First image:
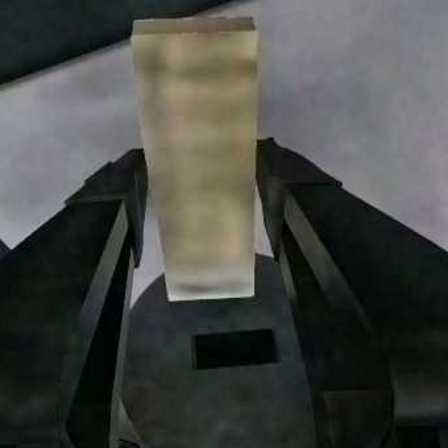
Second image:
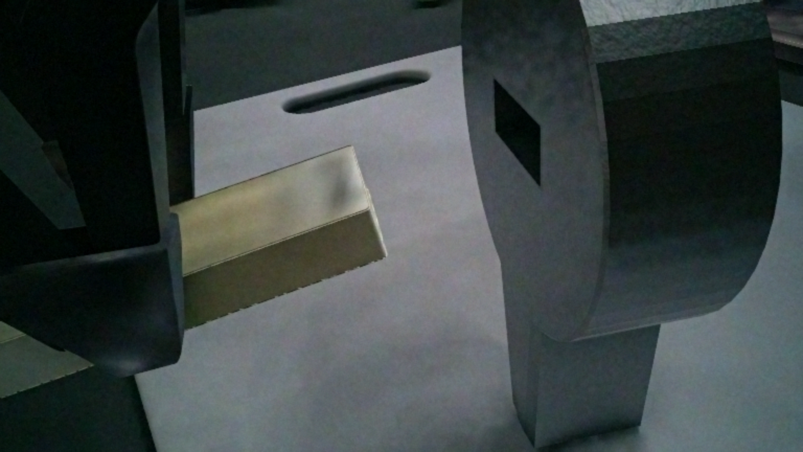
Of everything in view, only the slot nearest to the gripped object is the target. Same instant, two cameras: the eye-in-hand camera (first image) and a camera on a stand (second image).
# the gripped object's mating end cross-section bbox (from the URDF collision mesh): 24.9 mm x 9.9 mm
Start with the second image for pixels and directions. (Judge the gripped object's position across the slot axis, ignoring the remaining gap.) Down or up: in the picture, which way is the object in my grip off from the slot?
down

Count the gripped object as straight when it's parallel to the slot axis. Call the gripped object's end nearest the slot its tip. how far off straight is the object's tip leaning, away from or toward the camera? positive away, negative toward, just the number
-6°

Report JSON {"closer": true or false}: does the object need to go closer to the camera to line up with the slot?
{"closer": false}

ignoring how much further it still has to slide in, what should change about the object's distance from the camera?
make it farther

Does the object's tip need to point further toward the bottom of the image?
Yes

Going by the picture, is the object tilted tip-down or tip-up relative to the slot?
tip-up
